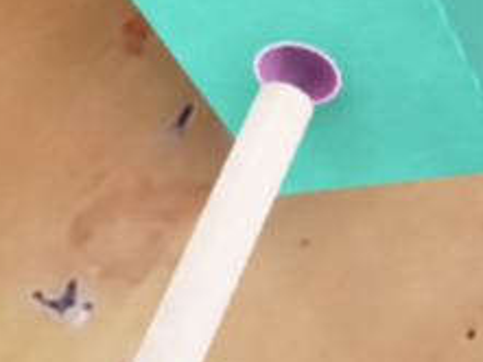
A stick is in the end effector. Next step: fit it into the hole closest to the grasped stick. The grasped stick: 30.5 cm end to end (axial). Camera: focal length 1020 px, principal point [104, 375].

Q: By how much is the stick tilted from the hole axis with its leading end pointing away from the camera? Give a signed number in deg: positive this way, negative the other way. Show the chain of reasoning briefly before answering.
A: Leading end at [286, 100]
50 mm back along its center line: [188, 333]
If it were straight, that would be at [196, 324]
The difference has a component of 12.3 px farther from the camera
At about 2.51 px/mm, that's 12.3 / 2.51 = 4.9 mm
Its back end leans asin(4.9 / 50) = 6° that way, so its leading end points closer to the camera
=> -6

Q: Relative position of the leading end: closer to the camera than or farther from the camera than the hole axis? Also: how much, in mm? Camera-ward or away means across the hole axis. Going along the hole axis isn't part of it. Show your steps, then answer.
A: Leading end at [286, 100], hole at [297, 74]
Gap along the axis ≈ 6.9 mm
Pushed straight in, it lands at [297, 72]
Its miss has a component of 2.1 px closer to the camera
Scale that way ≈ 3.6 px/mm
Offset = 2.1 / 3.6 = 0.6 mm
=> closer, 0.6 mm
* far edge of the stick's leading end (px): [280, 115]
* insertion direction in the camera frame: [0.37, -0.86, 0.36]
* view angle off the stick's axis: 57 deg
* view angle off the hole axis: 50 deg
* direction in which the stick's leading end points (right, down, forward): [0.39, -0.88, 0.27]
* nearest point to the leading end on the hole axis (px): [285, 102]
